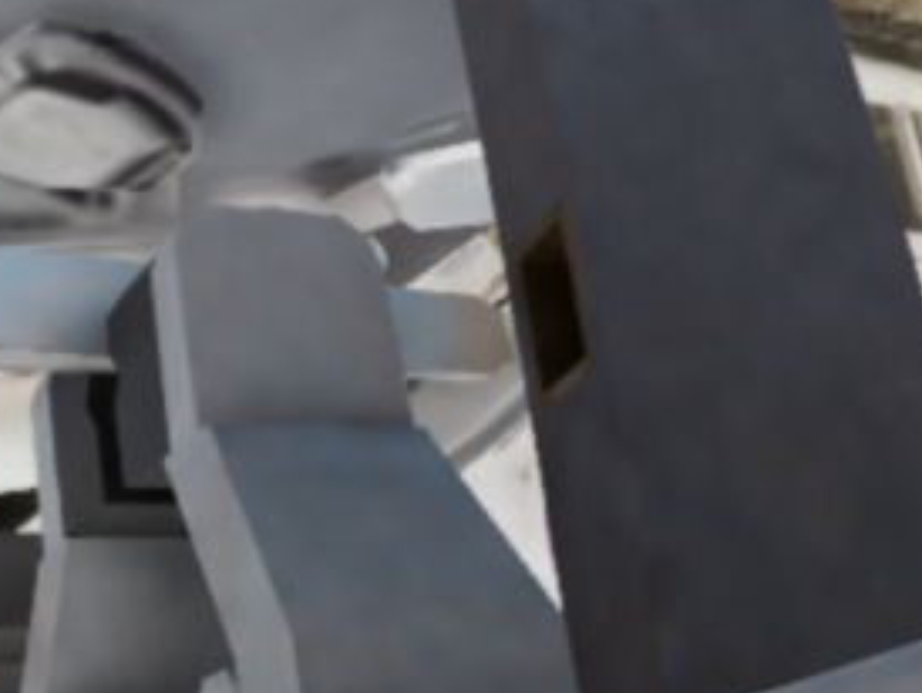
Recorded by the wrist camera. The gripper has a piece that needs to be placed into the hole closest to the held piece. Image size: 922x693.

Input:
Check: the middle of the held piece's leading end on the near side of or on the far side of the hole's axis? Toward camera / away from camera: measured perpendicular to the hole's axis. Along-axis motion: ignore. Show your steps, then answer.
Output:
Leading end at (503, 339), hole at (551, 306)
Gap along the axis ≈ 2.3 mm
Pushed straight in, it lands at (525, 340)
Its miss has a component of 24.7 px to the far side
Scale that way ≈ 4.96 px/mm
Offset = 24.7 / 4.96 = 5.0 mm
Final answer: far side

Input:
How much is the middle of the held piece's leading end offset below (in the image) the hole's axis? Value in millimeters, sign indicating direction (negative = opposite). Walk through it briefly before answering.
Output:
Leading end at (503, 339), hole at (551, 306)
Gap along the axis ≈ 2.3 mm
Pushed straight in, it lands at (525, 340)
Its miss has a component of 35.2 px toward the bottom of the picture
Scale that way ≈ 10.69 px/mm
Offset = 35.2 / 10.69 = 3.3 mm
Final answer: 3.3

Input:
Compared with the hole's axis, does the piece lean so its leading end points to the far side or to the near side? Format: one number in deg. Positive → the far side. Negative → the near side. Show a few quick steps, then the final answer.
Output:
If it were straight, the piece would be seen about 63° from end-on
It's seen about 53° from end-on
Its rear end leans 63 - 53 = 10° to the near side, so its leading end points to the far side
Final answer: 10

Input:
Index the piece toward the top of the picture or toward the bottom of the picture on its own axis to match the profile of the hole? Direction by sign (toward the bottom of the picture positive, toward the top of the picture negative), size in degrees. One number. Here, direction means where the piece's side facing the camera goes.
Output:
-2

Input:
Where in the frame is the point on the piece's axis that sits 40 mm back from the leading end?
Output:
(108, 315)
